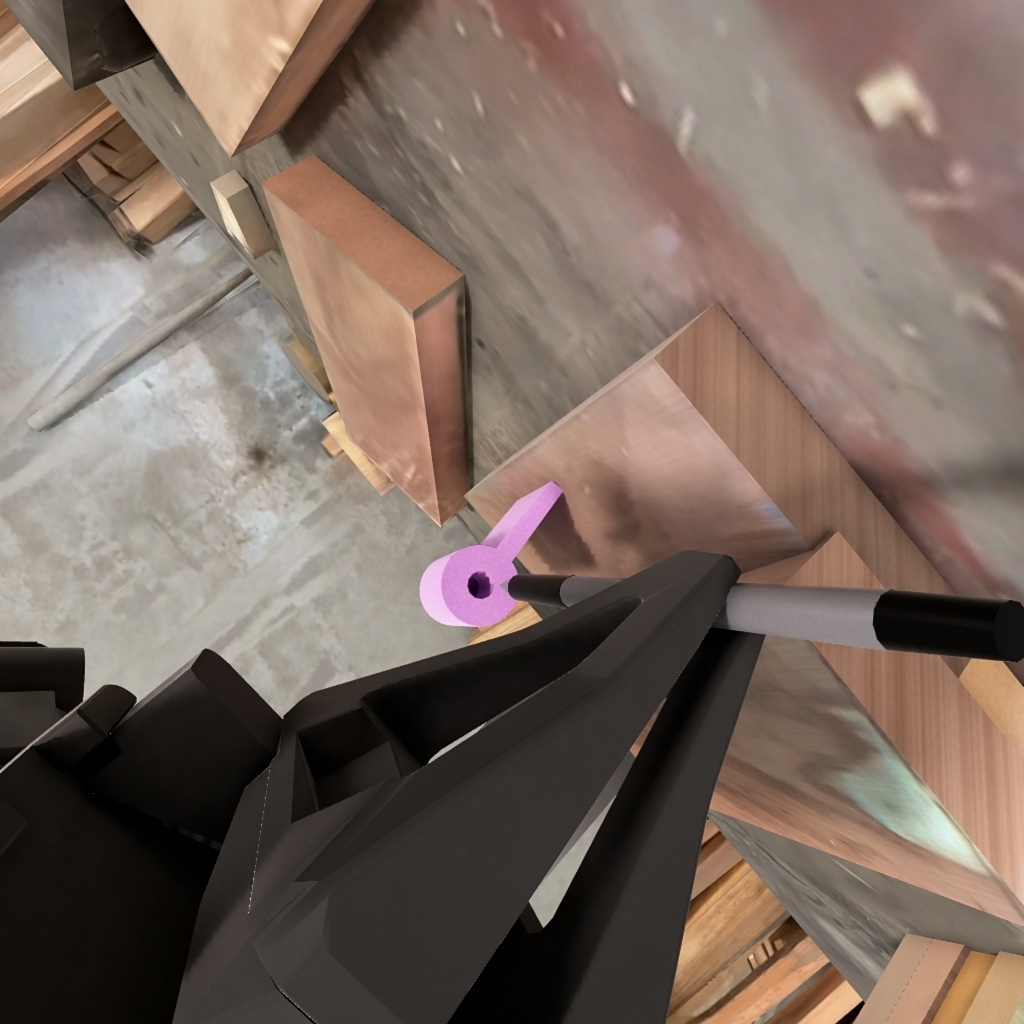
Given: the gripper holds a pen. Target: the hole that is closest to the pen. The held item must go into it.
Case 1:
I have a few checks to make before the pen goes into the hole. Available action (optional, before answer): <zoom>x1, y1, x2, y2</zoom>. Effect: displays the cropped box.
<zoom>440, 510, 560, 630</zoom>
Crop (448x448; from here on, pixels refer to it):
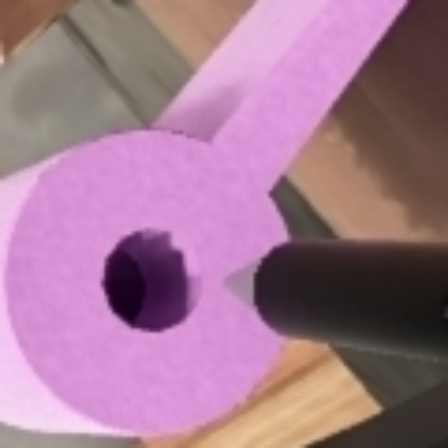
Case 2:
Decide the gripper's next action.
Tilt the pen's rear end 5.5° up in the image and 4.7° toward the camera, pivoting on its leading end. Move the pen 1.3 mm up in the image and 0.9 mm toward the camera. Then slide it straight in.
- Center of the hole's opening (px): (152, 280)
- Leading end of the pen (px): (227, 282)
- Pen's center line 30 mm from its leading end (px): (394, 297)
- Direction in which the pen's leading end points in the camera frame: [-0.39, 0.07, 0.92]
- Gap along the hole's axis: 19.1 mm
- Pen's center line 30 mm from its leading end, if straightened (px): (355, 261)
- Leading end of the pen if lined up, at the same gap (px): (214, 268)
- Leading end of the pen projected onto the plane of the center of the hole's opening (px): (164, 293)
